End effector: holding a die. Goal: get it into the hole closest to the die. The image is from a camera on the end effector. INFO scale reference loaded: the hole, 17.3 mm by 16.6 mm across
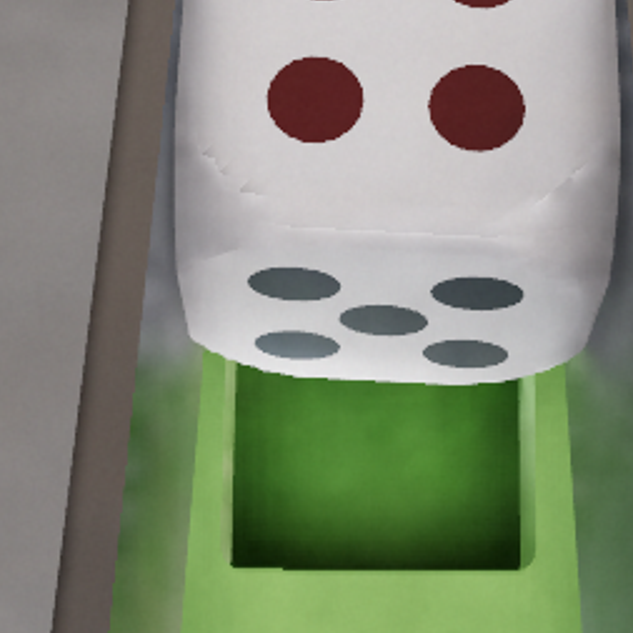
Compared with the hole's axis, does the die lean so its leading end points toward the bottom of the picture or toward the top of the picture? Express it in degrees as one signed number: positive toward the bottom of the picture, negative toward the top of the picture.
8

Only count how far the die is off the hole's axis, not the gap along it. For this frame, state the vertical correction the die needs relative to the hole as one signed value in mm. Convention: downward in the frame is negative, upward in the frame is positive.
-4.8 mm

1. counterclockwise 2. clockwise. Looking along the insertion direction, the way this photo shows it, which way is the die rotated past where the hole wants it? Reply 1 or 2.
2

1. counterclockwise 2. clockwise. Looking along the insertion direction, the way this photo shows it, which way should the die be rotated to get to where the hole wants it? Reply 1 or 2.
1

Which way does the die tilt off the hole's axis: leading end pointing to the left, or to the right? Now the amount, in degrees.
0°

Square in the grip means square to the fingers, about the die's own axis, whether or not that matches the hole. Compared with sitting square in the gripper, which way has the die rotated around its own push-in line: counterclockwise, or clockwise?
It has rotated clockwise, by 2 degrees.

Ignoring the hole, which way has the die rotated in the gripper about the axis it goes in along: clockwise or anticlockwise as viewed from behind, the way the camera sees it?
clockwise

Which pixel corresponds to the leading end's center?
[386, 215]

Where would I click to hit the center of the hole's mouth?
[379, 419]

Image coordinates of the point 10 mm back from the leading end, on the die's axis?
[393, 114]

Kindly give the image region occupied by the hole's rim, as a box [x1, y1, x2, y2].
[219, 272, 536, 571]

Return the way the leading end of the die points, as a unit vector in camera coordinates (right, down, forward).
[-0.03, 0.38, 0.92]

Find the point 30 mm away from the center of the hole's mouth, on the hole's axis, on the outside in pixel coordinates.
[391, 296]

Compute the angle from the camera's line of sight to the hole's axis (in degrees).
10

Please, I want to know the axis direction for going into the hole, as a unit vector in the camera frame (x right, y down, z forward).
[-0.02, 0.26, 0.97]

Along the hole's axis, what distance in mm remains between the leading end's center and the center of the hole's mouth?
Can't tell exactly when looking along the axis: probably 17 to 29 mm. A look from the side would settle it.

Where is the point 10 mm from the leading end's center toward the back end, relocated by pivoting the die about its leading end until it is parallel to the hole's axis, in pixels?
[391, 146]

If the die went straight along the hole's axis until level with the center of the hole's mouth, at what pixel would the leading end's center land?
[378, 334]
